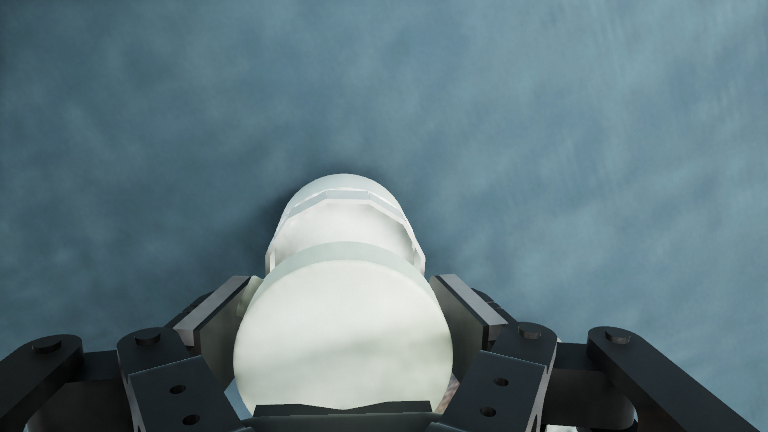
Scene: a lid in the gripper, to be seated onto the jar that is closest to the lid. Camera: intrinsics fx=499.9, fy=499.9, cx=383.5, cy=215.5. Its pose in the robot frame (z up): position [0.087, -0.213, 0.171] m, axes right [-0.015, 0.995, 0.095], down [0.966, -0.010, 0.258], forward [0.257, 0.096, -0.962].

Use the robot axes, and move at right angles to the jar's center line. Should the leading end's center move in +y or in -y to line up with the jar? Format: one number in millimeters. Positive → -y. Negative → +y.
-0.9
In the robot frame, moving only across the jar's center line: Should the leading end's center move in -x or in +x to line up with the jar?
-x
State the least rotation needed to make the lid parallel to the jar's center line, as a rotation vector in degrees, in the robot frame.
[-1, 0, 0]
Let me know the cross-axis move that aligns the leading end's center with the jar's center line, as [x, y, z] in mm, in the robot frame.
[-6.6, 0.9, 0.0]
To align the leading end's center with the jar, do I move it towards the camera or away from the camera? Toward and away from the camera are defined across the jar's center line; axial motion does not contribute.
towards
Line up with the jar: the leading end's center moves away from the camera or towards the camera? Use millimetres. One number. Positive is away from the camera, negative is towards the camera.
-6.6
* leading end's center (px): [345, 333]
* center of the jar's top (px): [346, 276]
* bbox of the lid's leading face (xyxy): [245, 240, 441, 418]
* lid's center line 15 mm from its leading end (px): [344, 363]
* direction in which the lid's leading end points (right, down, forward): [-0.07, -0.25, 0.96]
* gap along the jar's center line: 25.2 mm
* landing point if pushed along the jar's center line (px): [343, 295]
